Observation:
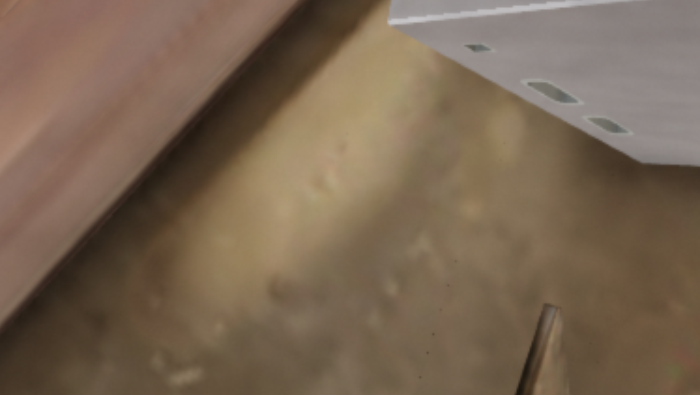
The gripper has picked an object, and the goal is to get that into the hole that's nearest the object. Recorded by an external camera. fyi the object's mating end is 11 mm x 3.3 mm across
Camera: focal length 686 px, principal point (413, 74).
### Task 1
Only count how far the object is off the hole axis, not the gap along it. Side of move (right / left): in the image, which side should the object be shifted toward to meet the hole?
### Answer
Left

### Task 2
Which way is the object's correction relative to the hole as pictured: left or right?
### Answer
Left

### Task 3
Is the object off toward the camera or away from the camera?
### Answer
toward the camera

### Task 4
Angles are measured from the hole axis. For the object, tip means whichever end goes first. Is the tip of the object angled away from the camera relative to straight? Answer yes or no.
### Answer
no

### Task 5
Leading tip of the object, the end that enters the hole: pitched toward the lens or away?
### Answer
Toward the lens

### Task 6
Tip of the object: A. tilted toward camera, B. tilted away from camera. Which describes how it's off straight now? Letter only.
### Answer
A
